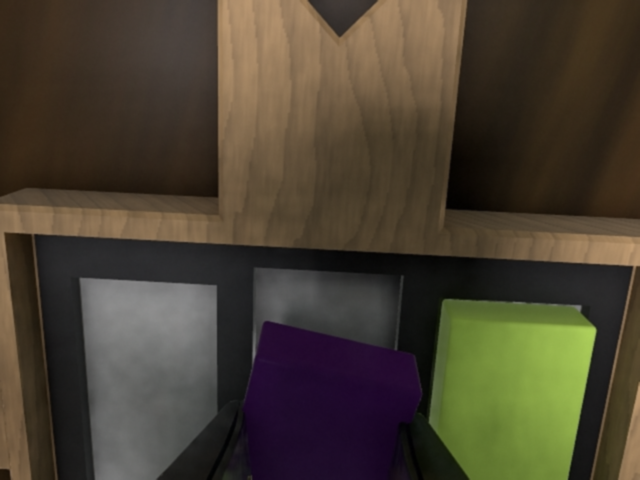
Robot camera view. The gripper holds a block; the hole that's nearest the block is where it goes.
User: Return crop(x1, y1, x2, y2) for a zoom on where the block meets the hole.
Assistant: crop(180, 120, 540, 480)
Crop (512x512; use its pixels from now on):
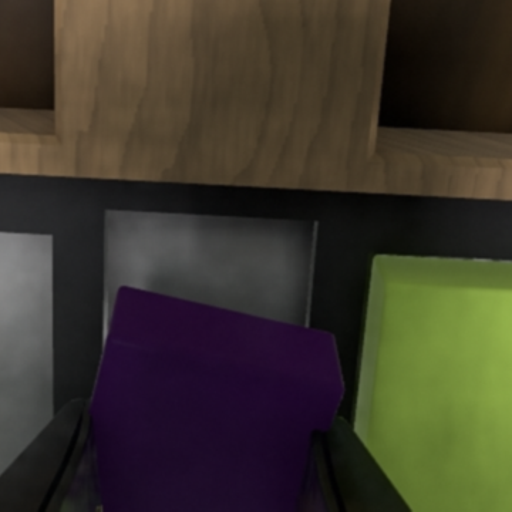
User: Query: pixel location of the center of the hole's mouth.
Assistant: [206, 313]
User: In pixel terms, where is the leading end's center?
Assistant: [201, 392]
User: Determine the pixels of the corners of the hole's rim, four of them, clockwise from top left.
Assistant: [103, 208], [318, 220], [302, 410], [101, 398]
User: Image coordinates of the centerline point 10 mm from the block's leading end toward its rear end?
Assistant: [198, 448]
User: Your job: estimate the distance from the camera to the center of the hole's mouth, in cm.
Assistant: 11.9 cm
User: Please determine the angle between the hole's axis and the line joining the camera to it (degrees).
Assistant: 26
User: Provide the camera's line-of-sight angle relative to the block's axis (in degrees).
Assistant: 39
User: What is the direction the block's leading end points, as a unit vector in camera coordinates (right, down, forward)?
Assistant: [0.04, -0.41, 0.91]
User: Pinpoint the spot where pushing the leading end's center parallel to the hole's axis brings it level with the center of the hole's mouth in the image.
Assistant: [205, 341]
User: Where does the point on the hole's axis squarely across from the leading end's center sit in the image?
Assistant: [202, 360]
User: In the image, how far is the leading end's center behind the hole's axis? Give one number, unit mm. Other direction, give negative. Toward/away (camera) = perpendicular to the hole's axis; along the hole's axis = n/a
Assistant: 5
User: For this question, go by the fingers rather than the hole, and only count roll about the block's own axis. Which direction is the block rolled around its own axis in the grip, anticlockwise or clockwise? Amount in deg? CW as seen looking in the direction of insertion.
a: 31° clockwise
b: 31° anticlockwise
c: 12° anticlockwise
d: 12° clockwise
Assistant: d
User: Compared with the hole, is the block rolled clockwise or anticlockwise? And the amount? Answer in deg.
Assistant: 12° clockwise
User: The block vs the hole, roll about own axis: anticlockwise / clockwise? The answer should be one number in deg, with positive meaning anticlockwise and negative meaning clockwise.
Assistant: -12
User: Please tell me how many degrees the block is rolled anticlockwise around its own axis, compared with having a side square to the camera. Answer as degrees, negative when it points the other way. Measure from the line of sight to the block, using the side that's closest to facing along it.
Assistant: -12
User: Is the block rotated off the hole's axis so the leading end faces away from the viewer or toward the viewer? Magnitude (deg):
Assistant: 8° toward
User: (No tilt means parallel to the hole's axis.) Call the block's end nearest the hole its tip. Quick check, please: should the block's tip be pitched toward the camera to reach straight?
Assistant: No
